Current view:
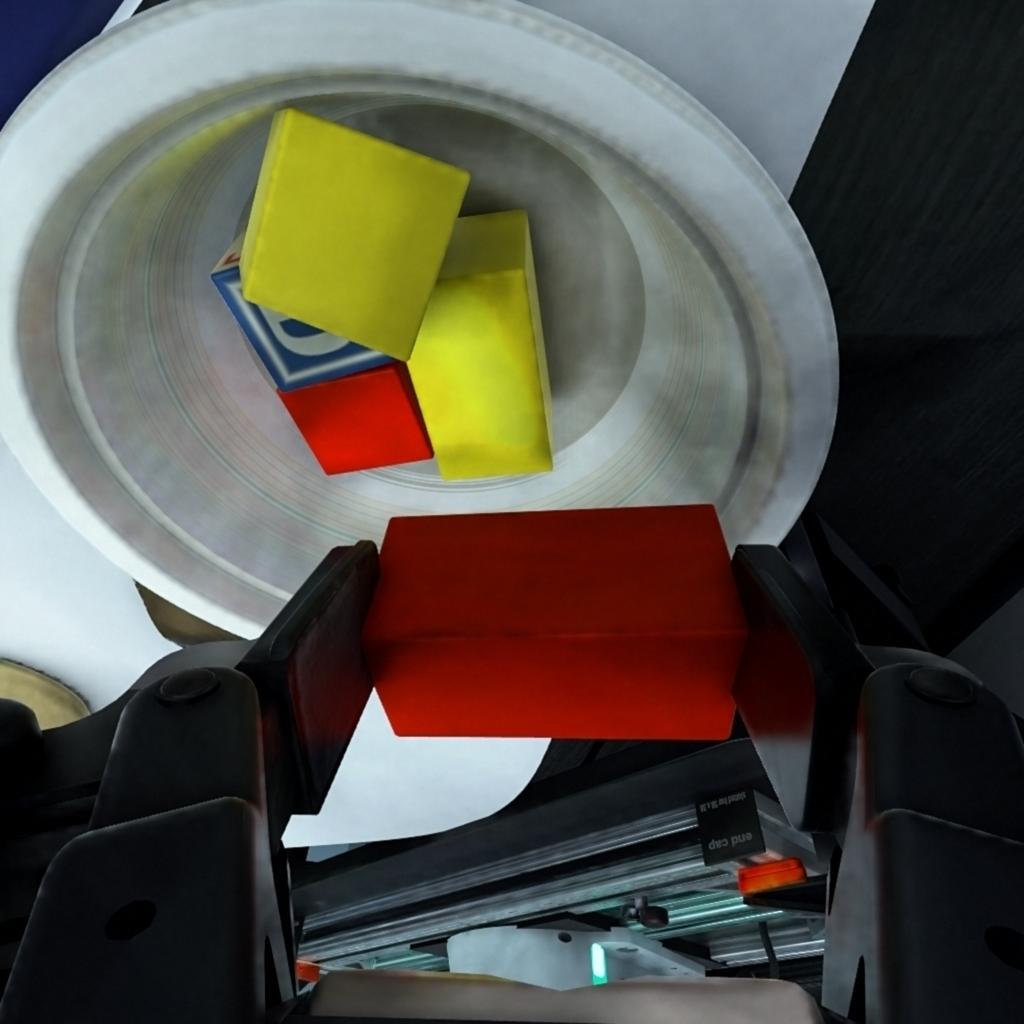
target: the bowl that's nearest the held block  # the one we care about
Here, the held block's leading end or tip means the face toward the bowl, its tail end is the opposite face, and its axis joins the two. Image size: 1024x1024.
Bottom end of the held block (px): (552,564)
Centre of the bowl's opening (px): (413,482)
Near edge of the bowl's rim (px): (401,73)
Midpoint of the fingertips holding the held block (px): (550,592)
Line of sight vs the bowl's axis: 45.3°
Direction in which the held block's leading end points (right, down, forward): [0.05, -0.64, 0.76]
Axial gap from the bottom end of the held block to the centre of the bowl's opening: 13.9 mm
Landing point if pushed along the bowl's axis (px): (551,511)
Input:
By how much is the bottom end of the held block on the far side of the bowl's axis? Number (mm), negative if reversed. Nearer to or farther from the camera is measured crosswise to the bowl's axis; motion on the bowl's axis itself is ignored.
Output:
5.3
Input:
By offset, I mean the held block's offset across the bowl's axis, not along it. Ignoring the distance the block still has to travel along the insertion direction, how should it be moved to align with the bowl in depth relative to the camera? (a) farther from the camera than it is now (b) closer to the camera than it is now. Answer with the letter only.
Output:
b
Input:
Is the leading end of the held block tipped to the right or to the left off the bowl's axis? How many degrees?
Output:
1.7° right
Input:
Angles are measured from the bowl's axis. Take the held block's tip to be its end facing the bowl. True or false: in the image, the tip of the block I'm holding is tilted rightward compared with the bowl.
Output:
True
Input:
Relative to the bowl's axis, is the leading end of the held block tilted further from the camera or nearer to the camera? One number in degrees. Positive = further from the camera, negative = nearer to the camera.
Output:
6.7
